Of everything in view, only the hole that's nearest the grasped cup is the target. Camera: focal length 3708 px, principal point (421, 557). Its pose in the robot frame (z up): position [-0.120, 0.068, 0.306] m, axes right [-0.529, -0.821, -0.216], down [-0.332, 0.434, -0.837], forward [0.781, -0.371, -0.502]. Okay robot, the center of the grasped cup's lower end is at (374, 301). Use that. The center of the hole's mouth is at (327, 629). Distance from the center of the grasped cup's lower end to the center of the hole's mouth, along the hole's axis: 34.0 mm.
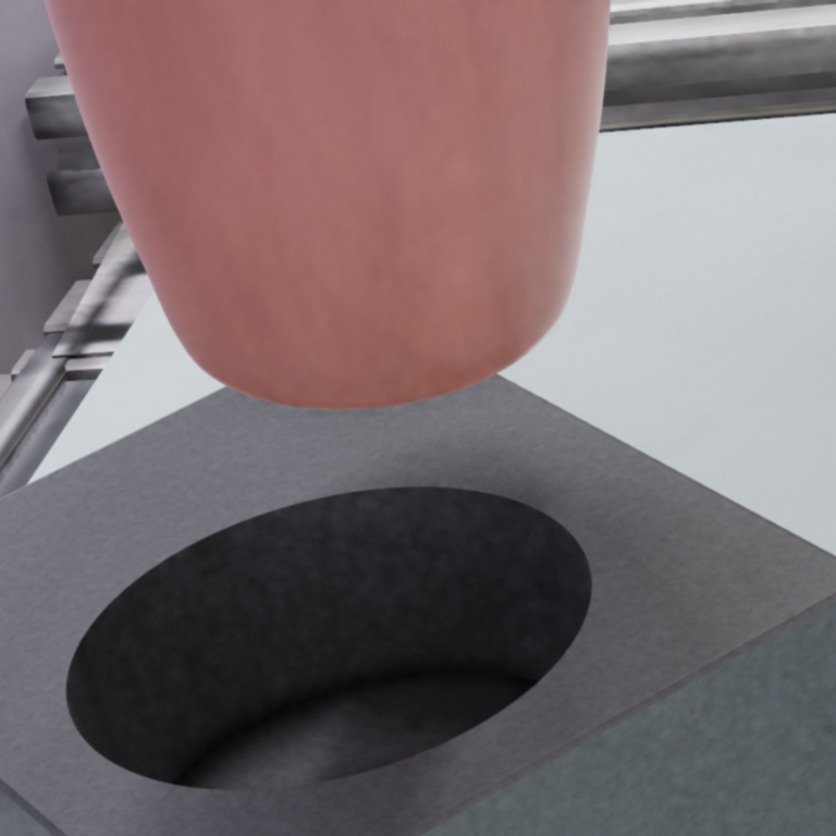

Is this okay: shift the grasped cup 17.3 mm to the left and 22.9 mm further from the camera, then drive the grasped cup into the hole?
No. That move goes the wrong way. Swing the grasped cup's top 5.3 deg to the left and 7.6 deg further from the camera, pivoting on its lower end. Move the grasped cup 17.3 mm to the left and 22.9 mm nearer to the camera. Then push it straight in.

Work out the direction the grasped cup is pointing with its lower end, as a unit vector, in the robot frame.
[0.16, 0.03, -0.99]

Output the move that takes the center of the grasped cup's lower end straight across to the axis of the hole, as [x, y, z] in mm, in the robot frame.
[-13.6, 25.2, 0.0]

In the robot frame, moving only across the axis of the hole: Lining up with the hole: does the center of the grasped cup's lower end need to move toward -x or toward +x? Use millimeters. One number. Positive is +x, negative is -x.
-13.6

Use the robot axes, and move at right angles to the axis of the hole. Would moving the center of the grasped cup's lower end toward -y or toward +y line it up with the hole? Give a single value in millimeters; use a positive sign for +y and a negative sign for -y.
25.2

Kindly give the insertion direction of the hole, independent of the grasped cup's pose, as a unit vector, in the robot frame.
[0.00, 0.00, -1.00]

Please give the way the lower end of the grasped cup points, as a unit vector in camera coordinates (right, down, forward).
[0.10, 0.79, 0.61]

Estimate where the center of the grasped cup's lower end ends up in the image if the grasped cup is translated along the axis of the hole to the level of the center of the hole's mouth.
(428, 515)

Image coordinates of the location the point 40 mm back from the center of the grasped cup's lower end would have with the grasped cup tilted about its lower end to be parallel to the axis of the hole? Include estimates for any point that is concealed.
(305, 29)

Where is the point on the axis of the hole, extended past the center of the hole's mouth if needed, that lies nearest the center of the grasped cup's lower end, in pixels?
(266, 410)
